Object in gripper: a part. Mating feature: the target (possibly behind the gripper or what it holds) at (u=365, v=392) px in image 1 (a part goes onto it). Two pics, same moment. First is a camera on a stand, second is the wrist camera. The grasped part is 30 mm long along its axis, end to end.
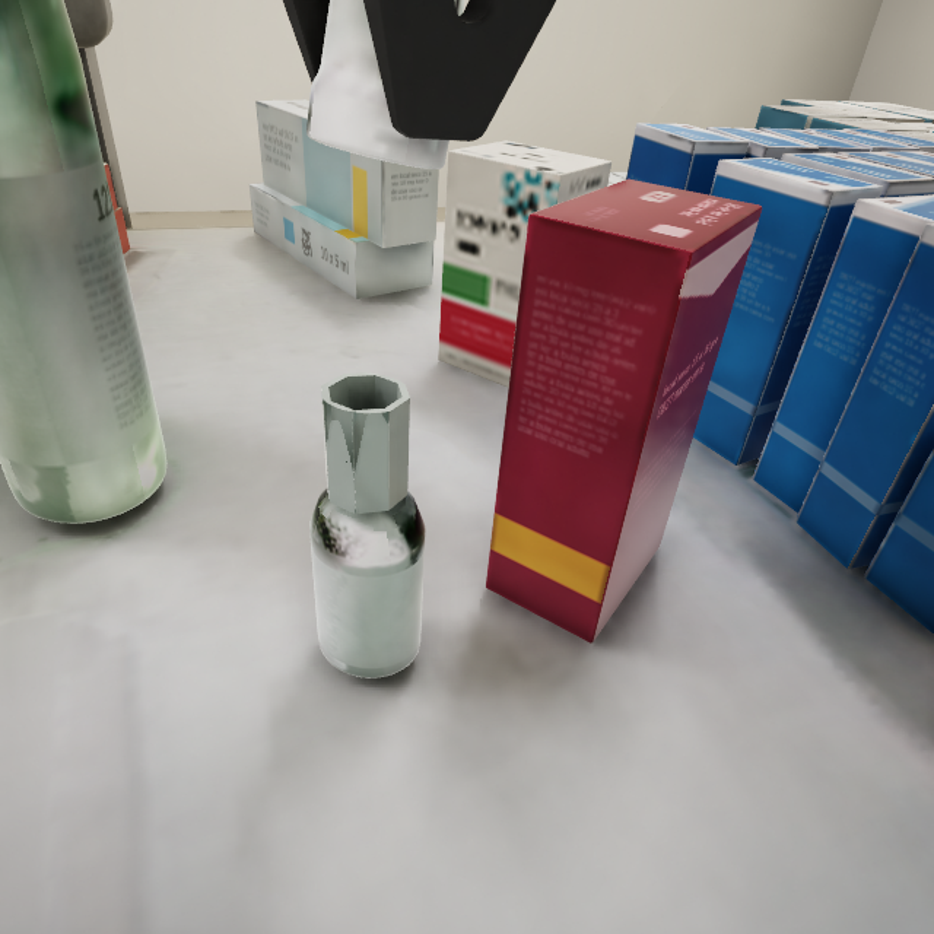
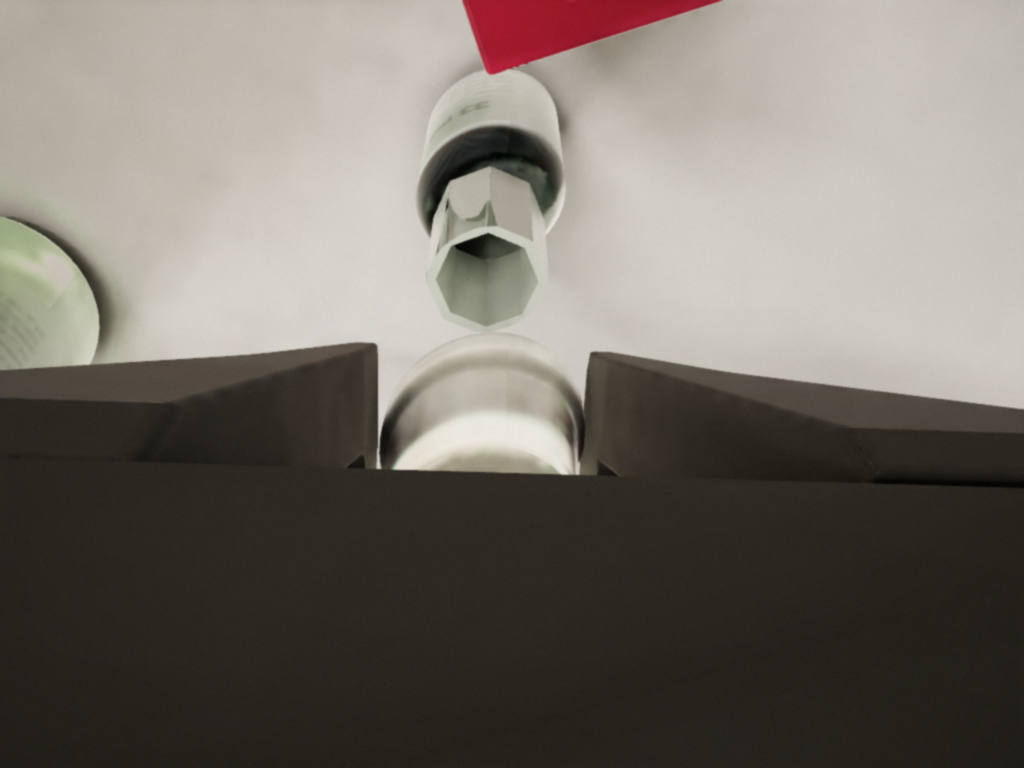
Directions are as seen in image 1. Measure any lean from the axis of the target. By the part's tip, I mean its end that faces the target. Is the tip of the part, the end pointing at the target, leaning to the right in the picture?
No

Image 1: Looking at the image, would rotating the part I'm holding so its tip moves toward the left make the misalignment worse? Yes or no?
Yes

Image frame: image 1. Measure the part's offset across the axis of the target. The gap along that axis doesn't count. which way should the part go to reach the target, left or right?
left

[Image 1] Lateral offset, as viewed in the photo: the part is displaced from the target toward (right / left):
Right

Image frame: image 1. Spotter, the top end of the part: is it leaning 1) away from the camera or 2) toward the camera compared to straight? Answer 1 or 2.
1

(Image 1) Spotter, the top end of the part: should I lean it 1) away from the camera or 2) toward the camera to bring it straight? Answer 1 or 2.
2

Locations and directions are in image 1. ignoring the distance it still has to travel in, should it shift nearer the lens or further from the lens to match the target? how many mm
nearer the lens, 1 mm
